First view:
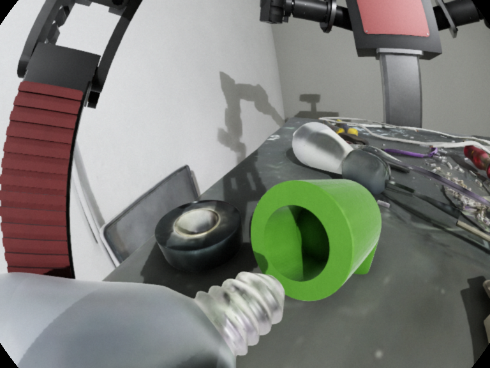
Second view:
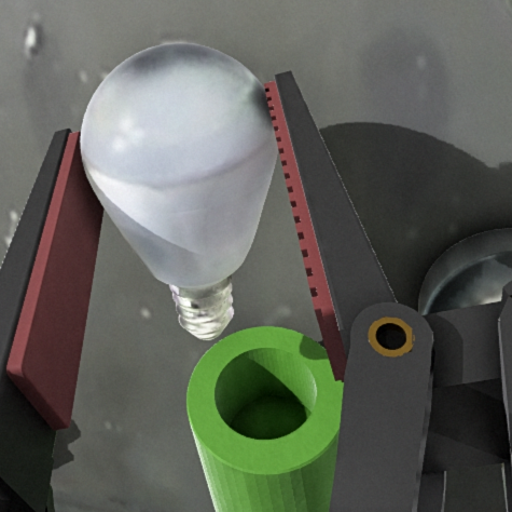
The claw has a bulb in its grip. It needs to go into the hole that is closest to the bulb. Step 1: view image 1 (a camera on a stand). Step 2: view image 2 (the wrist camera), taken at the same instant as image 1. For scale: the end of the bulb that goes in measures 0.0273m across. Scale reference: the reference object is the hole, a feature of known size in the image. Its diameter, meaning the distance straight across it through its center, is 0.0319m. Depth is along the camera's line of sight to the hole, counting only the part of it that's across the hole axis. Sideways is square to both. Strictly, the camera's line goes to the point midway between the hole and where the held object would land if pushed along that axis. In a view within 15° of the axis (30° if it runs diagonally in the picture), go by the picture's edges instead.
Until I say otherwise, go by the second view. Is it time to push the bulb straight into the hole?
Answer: Not yet. Tilt the bulb's tail end 3° to the left and 12° toward the viewer, pivoting on its leading end. Shift the bulb 12.9 mm to the right and 3.3 mm toward the viewer. Then push it straight in.
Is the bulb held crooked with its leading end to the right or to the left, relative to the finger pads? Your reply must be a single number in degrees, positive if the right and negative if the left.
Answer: -8
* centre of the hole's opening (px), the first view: [292, 244]
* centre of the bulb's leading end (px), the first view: [276, 284]
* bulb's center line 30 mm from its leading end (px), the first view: [174, 348]
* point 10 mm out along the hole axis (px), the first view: [276, 251]
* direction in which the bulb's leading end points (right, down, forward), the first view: [0.76, -0.25, 0.60]
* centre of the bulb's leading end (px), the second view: [209, 334]
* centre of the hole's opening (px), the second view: [264, 390]
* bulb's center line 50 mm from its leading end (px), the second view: [184, 179]
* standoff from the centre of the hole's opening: 25.2 mm
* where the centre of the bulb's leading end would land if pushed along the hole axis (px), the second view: [222, 389]
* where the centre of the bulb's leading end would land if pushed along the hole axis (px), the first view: [322, 256]
